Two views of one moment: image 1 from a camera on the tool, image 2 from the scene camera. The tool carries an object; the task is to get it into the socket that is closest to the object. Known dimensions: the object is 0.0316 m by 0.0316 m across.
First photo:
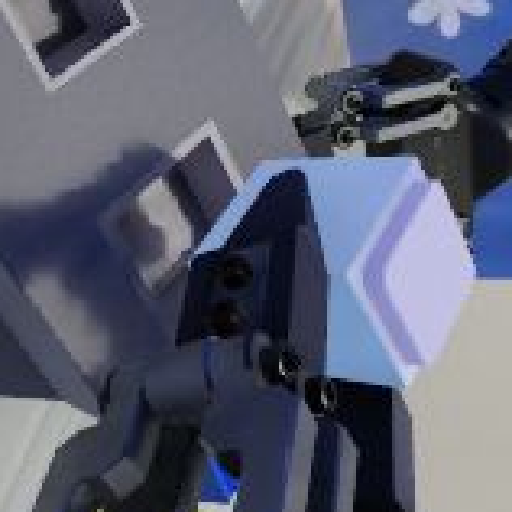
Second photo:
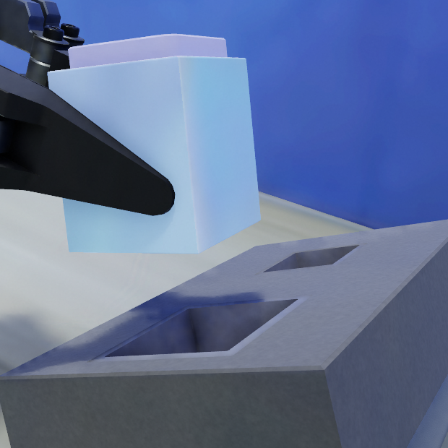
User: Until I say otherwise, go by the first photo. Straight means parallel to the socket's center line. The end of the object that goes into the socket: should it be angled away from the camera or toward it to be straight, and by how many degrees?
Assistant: Away from the camera, 6°

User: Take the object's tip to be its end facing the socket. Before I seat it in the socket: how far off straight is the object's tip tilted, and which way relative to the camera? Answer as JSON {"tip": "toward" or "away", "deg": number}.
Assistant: {"tip": "toward", "deg": 6}

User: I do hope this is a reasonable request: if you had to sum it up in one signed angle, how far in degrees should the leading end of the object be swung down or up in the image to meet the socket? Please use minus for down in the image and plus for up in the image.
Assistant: +6°

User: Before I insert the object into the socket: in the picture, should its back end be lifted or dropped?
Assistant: Dropped

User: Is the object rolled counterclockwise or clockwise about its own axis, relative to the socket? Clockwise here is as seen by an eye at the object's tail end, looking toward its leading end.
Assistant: counterclockwise

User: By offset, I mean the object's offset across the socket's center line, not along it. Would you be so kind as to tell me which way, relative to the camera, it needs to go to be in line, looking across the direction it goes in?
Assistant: Toward the camera

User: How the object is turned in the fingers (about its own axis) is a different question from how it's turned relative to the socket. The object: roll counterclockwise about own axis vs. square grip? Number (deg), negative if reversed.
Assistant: -1
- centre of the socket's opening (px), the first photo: [191, 234]
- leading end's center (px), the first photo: [259, 262]
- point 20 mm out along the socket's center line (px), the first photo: [248, 244]
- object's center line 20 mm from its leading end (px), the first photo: [334, 267]
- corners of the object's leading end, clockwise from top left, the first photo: [263, 159], [321, 262], [256, 366], [185, 264]
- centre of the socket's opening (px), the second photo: [205, 326]
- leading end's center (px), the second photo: [170, 235]
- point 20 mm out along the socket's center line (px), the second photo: [185, 242]
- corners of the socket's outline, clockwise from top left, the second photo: [103, 357], [188, 308], [298, 298], [227, 350]
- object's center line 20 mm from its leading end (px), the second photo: [160, 147]
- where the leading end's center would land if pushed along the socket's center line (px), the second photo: [192, 332]
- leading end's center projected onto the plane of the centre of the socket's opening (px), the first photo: [195, 249]

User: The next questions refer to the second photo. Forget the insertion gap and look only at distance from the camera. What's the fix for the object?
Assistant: Move it away from the camera.

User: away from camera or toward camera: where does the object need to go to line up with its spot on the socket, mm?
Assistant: away from camera, 2.3 mm
